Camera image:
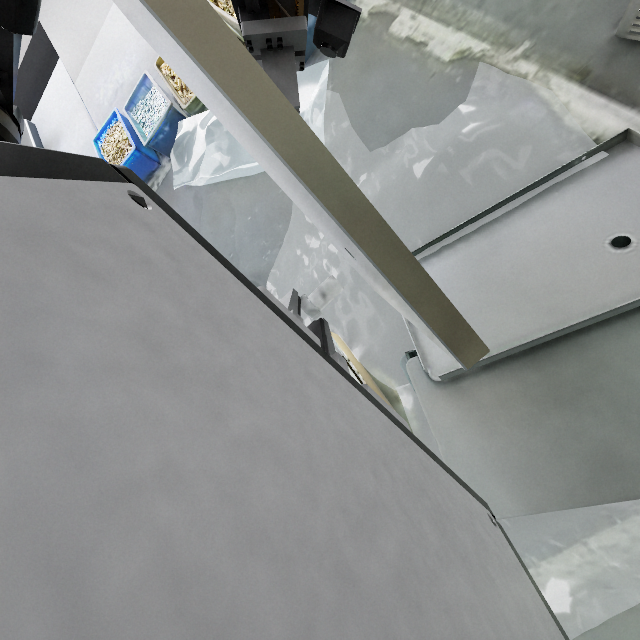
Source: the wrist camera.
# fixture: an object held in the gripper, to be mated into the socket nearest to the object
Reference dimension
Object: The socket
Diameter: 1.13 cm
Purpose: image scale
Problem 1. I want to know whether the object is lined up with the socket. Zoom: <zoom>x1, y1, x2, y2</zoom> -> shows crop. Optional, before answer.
<zoom>280, 200, 400, 320</zoom>
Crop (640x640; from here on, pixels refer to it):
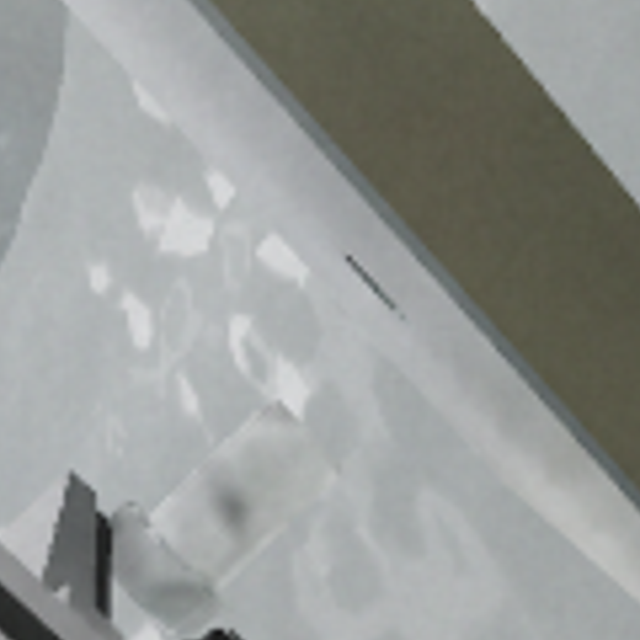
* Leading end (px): [310, 432]
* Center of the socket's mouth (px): [380, 292]
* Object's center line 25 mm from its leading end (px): [140, 594]
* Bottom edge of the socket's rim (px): [419, 333]
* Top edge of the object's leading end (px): [274, 394]
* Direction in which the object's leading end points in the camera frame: [0.72, -0.68, -0.12]
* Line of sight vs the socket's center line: 86°
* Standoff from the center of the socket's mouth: 15.0 mm
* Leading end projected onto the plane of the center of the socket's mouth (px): [415, 331]
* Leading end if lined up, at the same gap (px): [274, 395]
